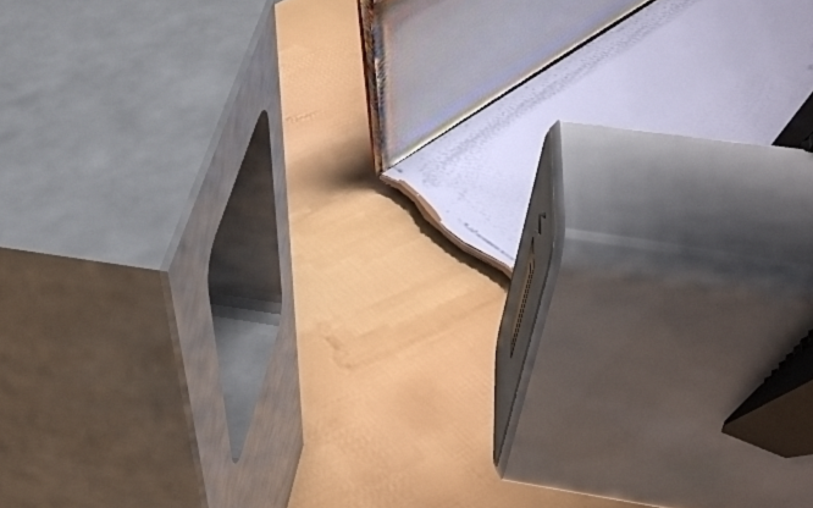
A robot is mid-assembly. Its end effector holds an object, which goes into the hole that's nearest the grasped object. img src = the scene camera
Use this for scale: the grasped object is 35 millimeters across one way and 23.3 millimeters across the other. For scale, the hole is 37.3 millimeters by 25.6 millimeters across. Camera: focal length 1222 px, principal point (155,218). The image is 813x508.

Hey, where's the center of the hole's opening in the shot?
(250,292)

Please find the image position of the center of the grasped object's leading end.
(519,301)

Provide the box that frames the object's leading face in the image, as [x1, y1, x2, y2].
[489, 105, 555, 492]

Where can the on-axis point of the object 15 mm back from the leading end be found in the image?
(666,323)

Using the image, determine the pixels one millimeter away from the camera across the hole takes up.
1.8

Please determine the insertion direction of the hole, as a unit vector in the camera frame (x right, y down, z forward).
[-0.95, -0.13, 0.29]

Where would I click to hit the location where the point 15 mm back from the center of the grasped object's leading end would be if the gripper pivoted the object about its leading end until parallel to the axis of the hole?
(669,322)

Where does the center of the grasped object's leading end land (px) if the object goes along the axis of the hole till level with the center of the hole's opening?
(253,263)

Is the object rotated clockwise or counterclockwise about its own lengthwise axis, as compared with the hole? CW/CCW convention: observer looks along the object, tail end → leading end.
Clockwise

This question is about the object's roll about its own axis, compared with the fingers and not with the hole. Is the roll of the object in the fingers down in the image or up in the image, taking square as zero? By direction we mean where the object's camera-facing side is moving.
Up

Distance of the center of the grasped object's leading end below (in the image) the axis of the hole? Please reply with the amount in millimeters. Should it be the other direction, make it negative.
-3

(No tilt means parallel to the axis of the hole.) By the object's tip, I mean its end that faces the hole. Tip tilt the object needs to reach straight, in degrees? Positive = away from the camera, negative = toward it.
+7°

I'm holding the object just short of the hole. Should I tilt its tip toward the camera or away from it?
Away from the camera.

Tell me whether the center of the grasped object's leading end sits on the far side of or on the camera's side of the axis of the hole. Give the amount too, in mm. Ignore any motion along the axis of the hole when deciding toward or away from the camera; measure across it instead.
0 mm

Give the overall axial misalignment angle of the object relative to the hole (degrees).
7 degrees
